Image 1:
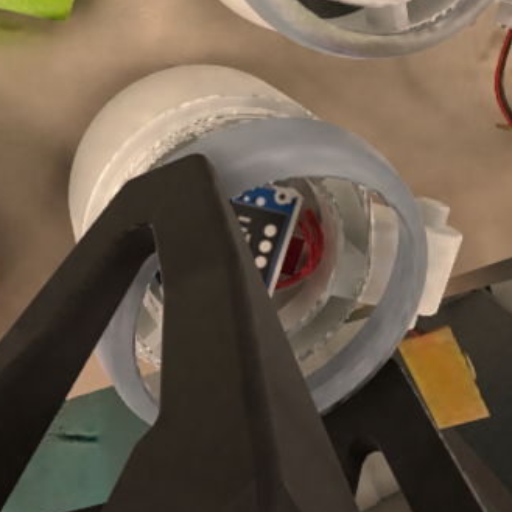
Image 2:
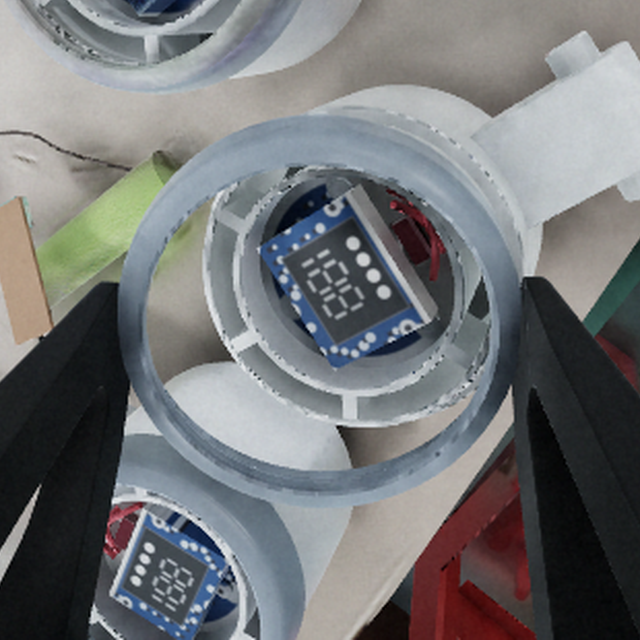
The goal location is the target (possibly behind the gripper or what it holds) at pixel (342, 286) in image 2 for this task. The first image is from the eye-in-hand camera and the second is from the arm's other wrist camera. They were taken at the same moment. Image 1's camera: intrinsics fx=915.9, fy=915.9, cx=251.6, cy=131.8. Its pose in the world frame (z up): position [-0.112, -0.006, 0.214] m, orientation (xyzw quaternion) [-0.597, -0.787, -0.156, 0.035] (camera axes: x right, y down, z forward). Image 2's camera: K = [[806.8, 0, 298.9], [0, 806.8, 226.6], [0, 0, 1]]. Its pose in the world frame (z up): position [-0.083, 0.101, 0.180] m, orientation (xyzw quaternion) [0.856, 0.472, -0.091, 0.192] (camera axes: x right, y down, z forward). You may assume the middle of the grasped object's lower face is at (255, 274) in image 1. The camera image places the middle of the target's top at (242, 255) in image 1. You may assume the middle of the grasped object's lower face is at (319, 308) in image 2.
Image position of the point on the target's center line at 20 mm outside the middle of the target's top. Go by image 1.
(270, 295)
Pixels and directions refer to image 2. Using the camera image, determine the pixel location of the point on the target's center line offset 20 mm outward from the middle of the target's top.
(301, 330)
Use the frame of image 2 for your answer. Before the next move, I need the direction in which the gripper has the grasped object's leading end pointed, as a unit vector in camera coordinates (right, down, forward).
[0.06, -0.28, 0.96]
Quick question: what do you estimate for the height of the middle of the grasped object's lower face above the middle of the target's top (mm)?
11 mm
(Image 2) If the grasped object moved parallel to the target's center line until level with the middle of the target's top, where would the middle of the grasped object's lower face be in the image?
(339, 286)
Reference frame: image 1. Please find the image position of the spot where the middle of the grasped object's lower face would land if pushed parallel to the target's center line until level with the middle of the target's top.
(241, 253)
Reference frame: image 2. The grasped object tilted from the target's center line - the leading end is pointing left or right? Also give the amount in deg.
left, 16°
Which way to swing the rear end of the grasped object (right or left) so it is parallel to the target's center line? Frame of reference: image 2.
left
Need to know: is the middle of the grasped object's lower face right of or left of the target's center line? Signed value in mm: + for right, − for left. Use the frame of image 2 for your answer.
0
